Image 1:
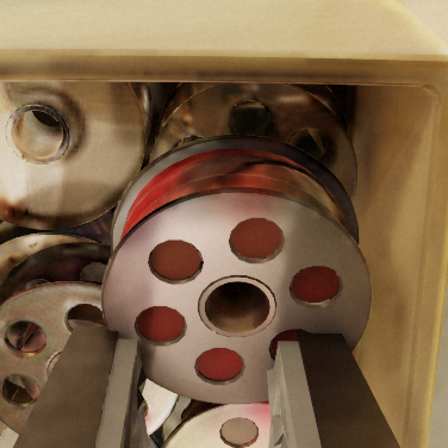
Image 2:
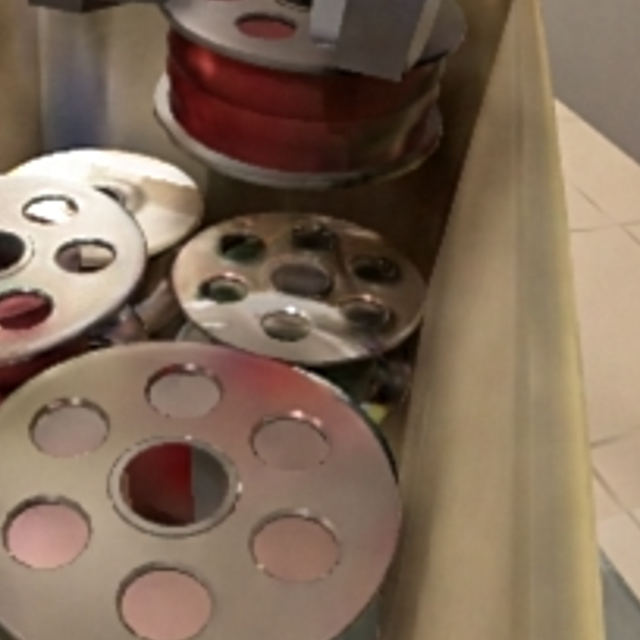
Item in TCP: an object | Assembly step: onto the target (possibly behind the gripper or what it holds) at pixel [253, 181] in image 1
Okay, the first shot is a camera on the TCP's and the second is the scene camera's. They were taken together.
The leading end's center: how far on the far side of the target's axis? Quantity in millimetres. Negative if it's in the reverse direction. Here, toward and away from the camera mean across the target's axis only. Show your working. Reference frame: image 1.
Image 1: leading end at (235, 243), target at (253, 181)
Image 2: leading end at (298, 107), target at (299, 276)
Let g be the gap along the axis, d the offset away from image 1's camera, and s the offset to the right in image 1
s ≈ -2.0 mm
In image 1 it looks 6.5 mm out along the axis: 0.41 g + 0.91 d + 0.02 s = 6.5
In image 2 it looks 15.1 mm out along the axis: 0.82 g - 0.56 d - 0.1 s = 15.1
Solving: g = 17.6 mm, d = -0.8 mm
Answer: -0.8
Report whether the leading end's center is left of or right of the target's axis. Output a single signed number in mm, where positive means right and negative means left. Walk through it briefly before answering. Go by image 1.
Leading end at (235, 243), target at (253, 181)
Gap along the axis ≈ 17.6 mm
Pushed straight on, it lands at (236, 176)
Its miss has a component of 16.2 px left
Scale that way ≈ 8.11 px/mm
Offset = 16.2 / 8.11 = 2.0 mm
Answer: -2.0
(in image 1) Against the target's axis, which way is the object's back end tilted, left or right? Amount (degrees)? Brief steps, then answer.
Leading end at (235, 243)
10 mm back along its center line: (237, 300)
If it were straight, that would be at (234, 291)
The difference has a component of 2.9 px right
At about 10.21 px/mm, that's 2.9 / 10.21 = 0.3 mm
Its back end leans asin(0.3 / 10) = 2° that way, so its leading end points left
Answer: 2° right
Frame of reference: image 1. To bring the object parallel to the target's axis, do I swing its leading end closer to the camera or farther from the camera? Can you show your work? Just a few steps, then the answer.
If it were straight, the object would be seen about 28° from end-on
It's seen about 34° from end-on
Its back end leans 34 - 28 = 6° farther from the camera, so its leading end points closer to the camera
Answer: farther
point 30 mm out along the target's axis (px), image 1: (254, 310)
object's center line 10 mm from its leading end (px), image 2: (312, 6)
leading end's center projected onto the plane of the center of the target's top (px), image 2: (282, 268)
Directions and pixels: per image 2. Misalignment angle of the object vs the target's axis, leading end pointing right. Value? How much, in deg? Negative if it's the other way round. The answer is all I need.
0
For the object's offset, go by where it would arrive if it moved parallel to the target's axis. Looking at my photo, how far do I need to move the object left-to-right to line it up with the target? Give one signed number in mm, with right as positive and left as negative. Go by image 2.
+1.8 mm
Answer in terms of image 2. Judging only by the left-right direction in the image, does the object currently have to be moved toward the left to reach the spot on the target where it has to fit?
No
